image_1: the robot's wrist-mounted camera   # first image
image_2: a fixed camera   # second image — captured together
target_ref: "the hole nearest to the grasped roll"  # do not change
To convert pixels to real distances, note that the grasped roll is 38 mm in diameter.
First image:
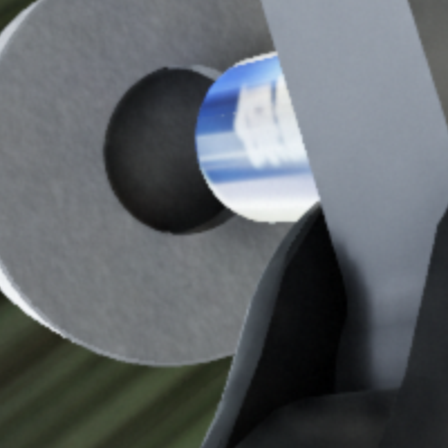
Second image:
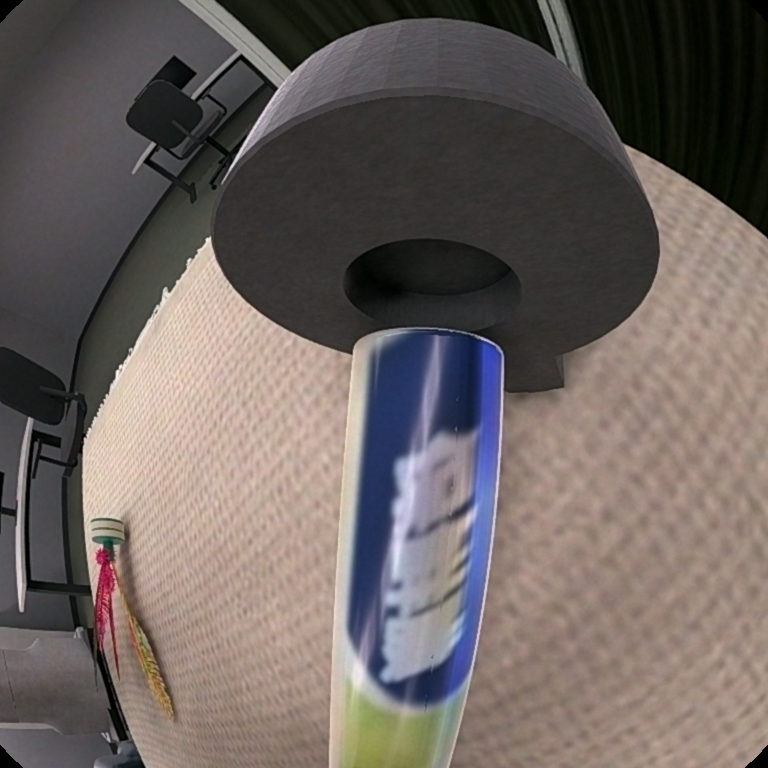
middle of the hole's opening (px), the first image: [187, 148]
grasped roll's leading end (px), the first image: [267, 138]
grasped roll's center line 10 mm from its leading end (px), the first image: [287, 135]
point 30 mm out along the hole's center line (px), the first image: [228, 145]
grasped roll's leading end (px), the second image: [428, 348]
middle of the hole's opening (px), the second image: [432, 295]
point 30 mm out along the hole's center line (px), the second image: [421, 435]
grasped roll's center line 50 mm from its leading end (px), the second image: [415, 546]
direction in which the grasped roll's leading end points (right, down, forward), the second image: [0.07, -0.98, 0.16]
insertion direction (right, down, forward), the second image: [0.11, -0.95, 0.28]
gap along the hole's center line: 5.0 mm
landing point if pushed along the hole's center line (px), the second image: [430, 331]
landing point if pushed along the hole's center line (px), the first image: [260, 138]
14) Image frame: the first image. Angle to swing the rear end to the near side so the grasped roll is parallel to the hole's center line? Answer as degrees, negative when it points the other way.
7.1
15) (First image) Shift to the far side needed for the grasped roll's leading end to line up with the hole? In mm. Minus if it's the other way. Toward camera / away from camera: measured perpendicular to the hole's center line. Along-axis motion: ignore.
-18.0
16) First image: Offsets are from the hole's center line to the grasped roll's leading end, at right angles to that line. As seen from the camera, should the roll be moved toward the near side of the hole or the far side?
near
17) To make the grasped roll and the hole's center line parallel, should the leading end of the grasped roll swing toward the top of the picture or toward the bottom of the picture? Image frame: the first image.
up
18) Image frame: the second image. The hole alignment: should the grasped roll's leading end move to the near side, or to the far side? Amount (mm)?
near side, 18.0 mm
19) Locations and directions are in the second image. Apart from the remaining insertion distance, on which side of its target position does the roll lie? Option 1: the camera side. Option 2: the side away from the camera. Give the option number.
2
